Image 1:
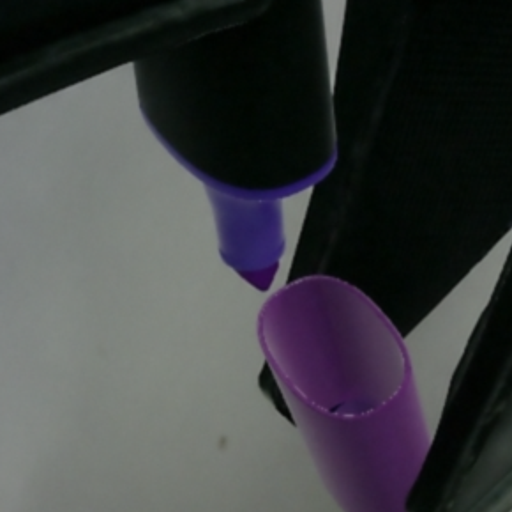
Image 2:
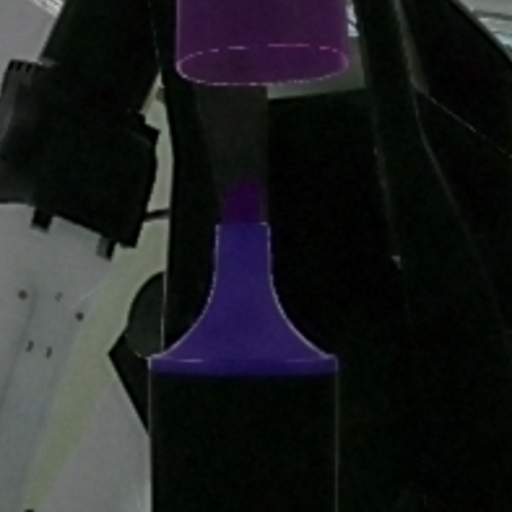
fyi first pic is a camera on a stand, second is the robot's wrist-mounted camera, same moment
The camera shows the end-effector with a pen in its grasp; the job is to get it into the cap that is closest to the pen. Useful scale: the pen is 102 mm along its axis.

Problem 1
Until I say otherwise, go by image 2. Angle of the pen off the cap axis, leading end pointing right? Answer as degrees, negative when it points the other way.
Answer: +1
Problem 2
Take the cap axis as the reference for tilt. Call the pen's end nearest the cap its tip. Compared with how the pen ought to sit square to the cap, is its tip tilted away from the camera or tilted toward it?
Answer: Toward it
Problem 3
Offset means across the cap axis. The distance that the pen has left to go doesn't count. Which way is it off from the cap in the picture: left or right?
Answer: Left
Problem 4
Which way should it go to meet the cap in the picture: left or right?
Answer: Right
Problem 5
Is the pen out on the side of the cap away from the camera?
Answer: No
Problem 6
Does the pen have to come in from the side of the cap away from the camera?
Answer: No
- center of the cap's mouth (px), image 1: [331, 344]
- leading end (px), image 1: [257, 287]
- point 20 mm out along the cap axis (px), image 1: [296, 245]
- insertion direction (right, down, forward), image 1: [0.18, 0.63, 0.76]
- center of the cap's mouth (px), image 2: [262, 66]
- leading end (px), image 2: [243, 178]
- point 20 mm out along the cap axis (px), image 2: [265, 190]
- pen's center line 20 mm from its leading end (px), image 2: [243, 315]
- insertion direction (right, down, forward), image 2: [-0.02, -0.99, 0.16]
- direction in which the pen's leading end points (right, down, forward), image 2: [0.00, -1.00, -0.01]
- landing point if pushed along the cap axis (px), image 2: [241, 48]
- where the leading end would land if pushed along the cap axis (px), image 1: [296, 384]
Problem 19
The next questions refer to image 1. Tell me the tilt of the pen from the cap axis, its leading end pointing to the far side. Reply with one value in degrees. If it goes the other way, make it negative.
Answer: -1
